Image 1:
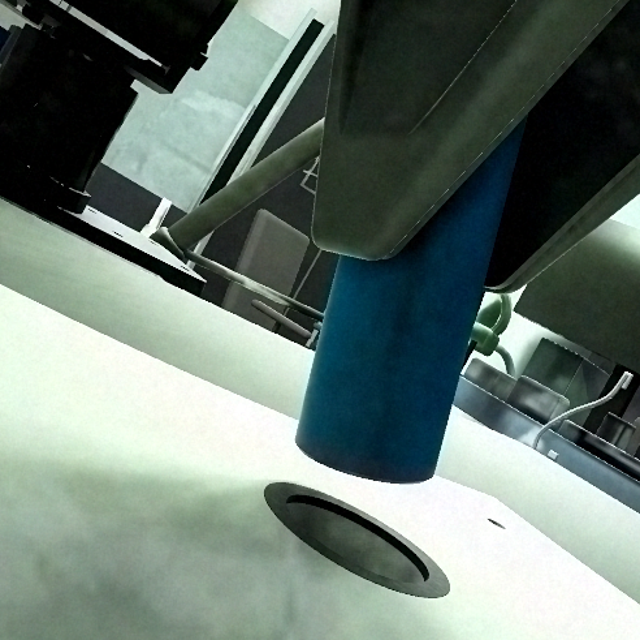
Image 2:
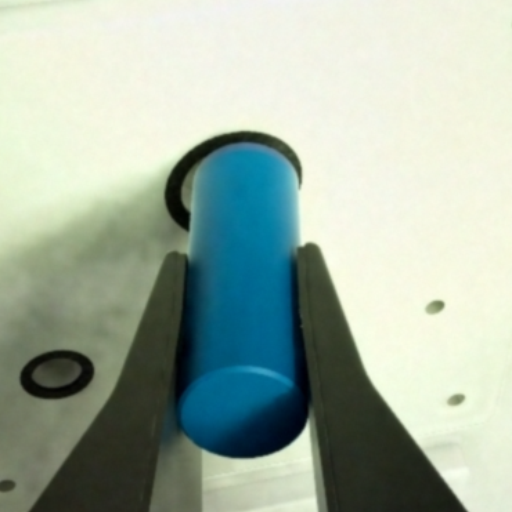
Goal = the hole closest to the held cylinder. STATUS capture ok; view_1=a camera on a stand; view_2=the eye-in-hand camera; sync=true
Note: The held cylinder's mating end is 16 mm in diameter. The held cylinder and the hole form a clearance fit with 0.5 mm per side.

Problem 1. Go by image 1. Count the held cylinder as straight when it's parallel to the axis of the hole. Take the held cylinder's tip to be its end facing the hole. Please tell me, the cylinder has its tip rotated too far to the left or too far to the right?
Too far to the right.
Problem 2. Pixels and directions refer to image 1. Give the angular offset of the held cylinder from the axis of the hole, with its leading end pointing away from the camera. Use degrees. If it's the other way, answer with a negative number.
4
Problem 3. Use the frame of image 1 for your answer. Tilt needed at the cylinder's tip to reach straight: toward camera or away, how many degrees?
Toward, 4°
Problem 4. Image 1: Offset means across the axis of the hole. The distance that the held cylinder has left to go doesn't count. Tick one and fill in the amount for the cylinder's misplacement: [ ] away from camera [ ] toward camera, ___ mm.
Away from camera, 5.0 mm
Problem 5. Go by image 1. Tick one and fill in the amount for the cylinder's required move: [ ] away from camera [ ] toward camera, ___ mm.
Toward camera, 5.0 mm
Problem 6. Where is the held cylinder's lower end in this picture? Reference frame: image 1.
(363, 460)
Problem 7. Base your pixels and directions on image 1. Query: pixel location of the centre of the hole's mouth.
(358, 537)
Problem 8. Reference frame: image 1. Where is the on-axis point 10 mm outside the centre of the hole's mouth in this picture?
(403, 457)
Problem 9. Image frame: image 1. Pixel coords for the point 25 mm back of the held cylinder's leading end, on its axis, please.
(420, 241)
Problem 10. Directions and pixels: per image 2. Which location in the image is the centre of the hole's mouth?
(234, 187)
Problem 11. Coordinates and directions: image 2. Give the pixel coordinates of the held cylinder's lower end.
(245, 184)
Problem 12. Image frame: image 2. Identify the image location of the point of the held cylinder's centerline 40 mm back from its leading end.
(244, 365)
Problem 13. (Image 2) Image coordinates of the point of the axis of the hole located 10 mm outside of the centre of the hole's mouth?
(248, 229)
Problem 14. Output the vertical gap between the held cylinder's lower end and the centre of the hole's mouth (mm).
6.7 mm
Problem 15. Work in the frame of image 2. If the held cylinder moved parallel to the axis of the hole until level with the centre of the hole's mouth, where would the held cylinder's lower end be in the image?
(236, 157)
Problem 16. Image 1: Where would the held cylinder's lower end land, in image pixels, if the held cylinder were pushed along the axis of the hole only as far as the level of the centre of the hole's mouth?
(335, 510)
